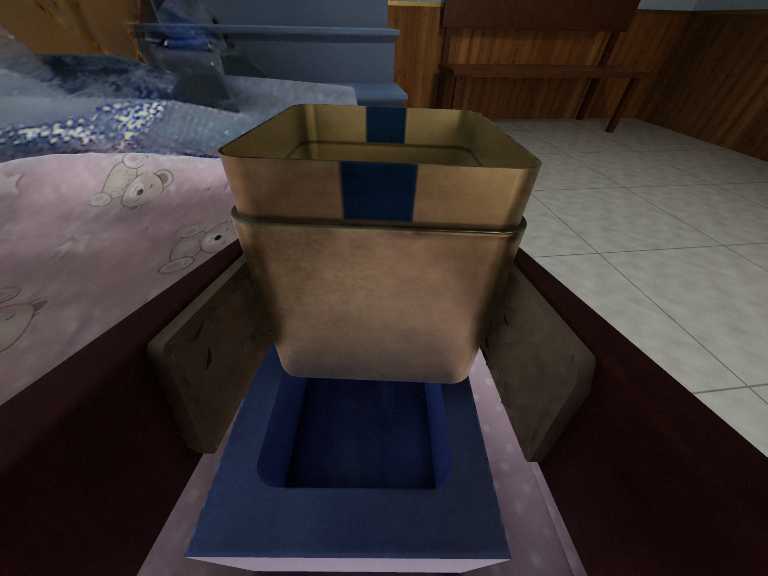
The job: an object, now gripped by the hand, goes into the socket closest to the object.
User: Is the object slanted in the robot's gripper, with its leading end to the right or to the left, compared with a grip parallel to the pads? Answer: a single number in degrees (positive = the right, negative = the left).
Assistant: 0
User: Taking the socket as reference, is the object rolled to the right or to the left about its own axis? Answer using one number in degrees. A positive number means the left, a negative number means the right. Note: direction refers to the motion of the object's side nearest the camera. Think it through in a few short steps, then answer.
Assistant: Across its leading end, its midline runs from [300, 308] to [457, 314]
Matched to the socket, that would run from [300, 309] to [457, 313]
So it's rolled about 2° to the left
Answer: 2
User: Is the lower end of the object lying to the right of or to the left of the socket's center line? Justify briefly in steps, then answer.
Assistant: Leading end at [379, 311], socket at [360, 391]
Gap along the axis ≈ 16.9 mm
Pushed straight in, it lands at [378, 345]
Its miss has a component of 19.4 px to the right
Scale that way ≈ 3.15 px/mm
Offset = 19.4 / 3.15 = 6.2 mm
Answer: right
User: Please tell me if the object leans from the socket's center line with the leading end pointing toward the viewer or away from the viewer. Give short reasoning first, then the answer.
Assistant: If it were straight, the object would be seen about 42° from end-on
It's seen about 45° from end-on
Its tail end leans 45 - 42 = 3° away from the viewer, so its leading end points toward the viewer
Answer: toward
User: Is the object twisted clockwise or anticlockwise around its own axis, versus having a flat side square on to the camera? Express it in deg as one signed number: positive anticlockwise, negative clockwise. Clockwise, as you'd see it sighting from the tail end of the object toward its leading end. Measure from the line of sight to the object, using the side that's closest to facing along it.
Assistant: -1
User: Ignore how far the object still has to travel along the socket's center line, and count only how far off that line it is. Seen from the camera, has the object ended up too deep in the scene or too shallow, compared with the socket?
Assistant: Too deep
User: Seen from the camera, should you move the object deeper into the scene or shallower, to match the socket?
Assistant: Shallower
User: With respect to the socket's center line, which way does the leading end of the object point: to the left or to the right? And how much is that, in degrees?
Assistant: 1 degree left
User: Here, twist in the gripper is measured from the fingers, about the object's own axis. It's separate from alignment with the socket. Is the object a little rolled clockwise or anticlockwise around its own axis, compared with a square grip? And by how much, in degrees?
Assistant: 1 degree clockwise
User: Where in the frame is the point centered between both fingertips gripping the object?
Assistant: [378, 278]
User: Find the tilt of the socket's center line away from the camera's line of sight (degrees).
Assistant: 27
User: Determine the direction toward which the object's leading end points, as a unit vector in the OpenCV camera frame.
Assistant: [-0.03, 0.76, 0.65]
